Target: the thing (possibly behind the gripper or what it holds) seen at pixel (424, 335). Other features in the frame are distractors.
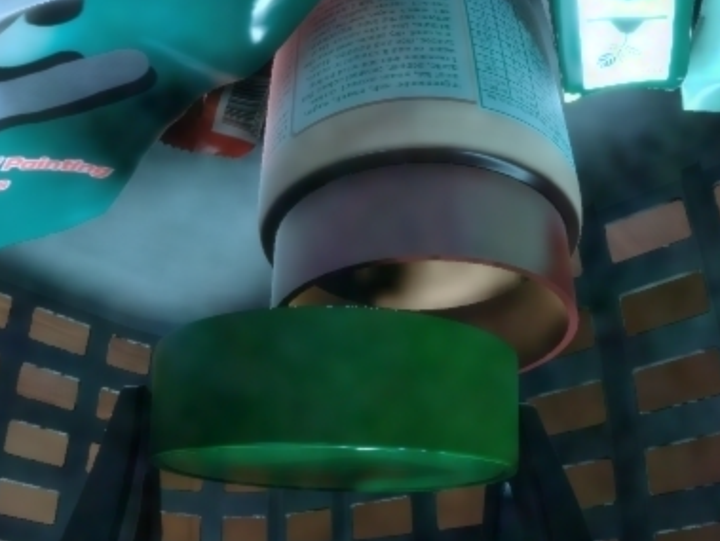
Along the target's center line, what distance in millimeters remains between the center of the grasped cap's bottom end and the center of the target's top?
7 mm
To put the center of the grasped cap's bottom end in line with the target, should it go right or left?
right
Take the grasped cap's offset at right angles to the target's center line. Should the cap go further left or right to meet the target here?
right
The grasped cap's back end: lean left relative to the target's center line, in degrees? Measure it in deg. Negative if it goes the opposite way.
1
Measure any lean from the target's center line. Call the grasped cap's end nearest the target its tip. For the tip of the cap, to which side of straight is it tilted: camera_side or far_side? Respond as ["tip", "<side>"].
["tip", "camera_side"]
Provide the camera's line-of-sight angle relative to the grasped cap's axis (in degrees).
75°
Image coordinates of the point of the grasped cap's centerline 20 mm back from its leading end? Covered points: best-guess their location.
[332, 472]
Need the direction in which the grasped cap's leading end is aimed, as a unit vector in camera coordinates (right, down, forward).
[0.04, -0.96, 0.27]
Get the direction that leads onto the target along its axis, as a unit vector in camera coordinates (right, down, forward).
[0.05, -0.92, 0.39]
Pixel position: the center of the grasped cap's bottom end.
[336, 366]
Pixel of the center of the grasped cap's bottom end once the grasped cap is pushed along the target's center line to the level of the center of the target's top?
[336, 333]
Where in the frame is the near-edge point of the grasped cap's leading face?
[321, 304]
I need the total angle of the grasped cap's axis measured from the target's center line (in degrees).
7°
